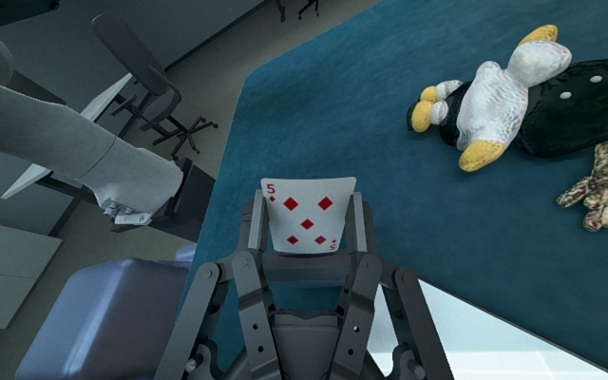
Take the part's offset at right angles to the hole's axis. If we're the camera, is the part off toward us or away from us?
toward us

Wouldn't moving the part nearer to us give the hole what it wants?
No

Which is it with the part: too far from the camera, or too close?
Too close to the camera, 2.0 mm.

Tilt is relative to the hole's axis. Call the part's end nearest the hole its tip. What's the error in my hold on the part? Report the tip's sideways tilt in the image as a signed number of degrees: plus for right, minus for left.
-4°
